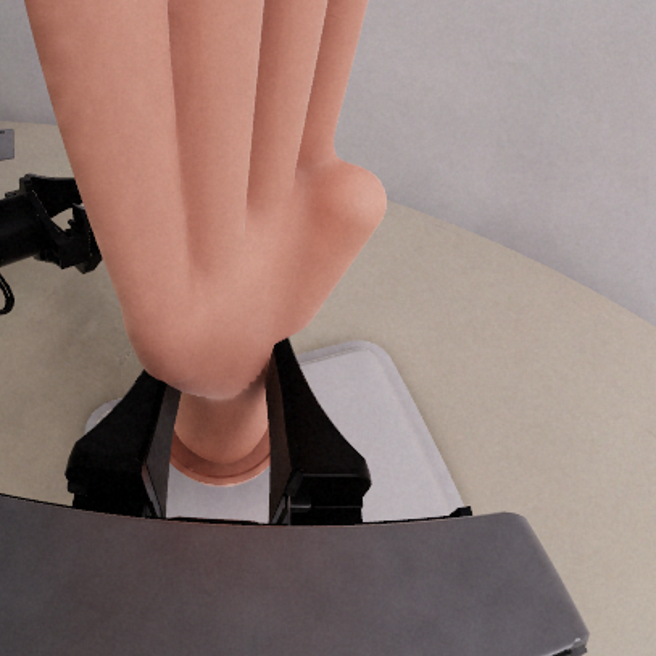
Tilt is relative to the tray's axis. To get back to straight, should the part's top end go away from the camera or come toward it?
Away

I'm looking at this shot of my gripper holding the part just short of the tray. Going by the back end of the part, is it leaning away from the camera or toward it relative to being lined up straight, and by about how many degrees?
Toward the camera, 17°

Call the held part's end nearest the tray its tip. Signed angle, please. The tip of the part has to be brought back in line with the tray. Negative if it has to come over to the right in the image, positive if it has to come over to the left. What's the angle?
-4°

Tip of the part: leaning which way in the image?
Left

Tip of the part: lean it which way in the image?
Right

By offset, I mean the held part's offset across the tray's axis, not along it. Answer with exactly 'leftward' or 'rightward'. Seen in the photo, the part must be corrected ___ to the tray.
rightward

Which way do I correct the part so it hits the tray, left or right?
right

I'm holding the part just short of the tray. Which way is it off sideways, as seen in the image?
Left.

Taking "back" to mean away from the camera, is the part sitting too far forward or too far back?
too far back

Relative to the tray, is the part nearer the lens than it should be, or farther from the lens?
Farther

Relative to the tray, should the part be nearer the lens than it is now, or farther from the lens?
Nearer
